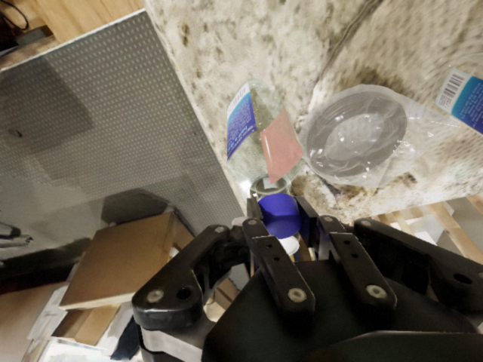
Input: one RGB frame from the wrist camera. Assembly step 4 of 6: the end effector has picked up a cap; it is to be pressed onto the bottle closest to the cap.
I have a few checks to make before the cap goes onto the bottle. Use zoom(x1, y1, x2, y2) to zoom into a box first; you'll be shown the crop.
zoom(210, 160, 310, 260)
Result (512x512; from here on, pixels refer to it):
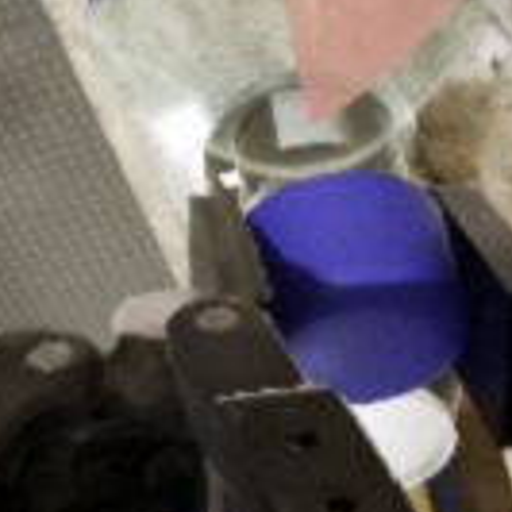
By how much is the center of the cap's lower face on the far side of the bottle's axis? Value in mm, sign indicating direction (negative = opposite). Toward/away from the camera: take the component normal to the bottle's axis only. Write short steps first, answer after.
Leading end at [336, 241], bottle at [329, 215]
Gap along the axis ≈ 3.3 mm
Pushed straight on, it lands at [333, 224]
Its miss has a component of 9.1 px farther from the camera
Scale that way ≈ 4.41 px/mm
Offset = 9.1 / 4.41 = 2.1 mm
Answer: 2.1
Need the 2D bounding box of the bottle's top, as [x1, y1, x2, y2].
[243, 154, 416, 270]
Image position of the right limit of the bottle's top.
[416, 198]
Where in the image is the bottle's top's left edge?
[244, 232]
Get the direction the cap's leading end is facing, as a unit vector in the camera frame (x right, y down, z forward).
[-0.06, -0.69, 0.72]
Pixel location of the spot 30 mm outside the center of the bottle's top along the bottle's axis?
[366, 391]
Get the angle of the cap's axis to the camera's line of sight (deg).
52
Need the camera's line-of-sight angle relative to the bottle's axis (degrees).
50
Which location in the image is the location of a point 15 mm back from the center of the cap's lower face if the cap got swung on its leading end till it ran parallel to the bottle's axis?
[354, 325]
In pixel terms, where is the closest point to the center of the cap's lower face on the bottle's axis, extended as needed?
[333, 232]
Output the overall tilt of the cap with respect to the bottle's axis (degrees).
1
